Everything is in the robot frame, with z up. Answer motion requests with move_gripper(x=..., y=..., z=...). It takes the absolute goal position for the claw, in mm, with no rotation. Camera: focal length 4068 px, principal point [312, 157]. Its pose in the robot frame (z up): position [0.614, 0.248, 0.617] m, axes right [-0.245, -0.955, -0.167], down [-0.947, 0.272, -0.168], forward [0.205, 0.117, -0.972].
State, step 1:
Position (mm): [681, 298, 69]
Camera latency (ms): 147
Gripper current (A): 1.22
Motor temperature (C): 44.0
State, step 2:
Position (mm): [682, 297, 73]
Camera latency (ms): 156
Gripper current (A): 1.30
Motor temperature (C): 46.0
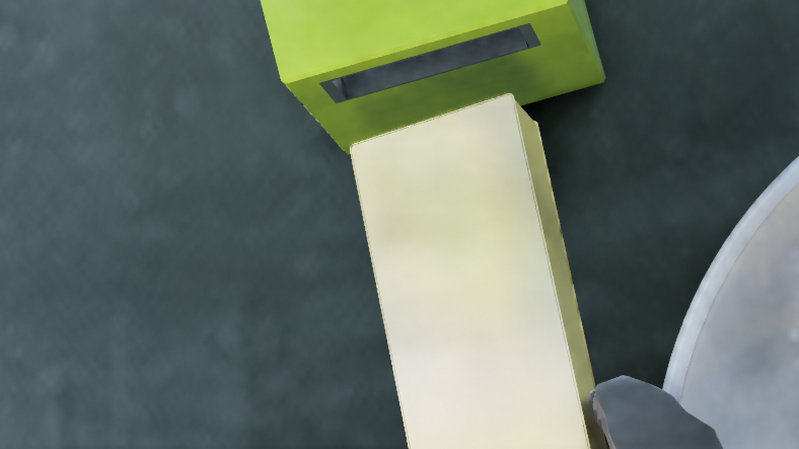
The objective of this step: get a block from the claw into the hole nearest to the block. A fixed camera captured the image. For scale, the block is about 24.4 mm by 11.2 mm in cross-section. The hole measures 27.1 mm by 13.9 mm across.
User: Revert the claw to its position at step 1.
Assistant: move_gripper(x=681, y=298, z=69)
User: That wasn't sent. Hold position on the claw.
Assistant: move_gripper(x=682, y=297, z=73)
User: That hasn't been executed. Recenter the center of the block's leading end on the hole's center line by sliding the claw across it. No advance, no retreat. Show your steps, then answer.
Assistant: Now at [682, 297, 73]
Move by [0, -1, -3]
x: 682 + 0 = 682
y: 297 - 1 = 296
z: 73 - 3 = 70
Final answer: move_gripper(x=682, y=296, z=70)
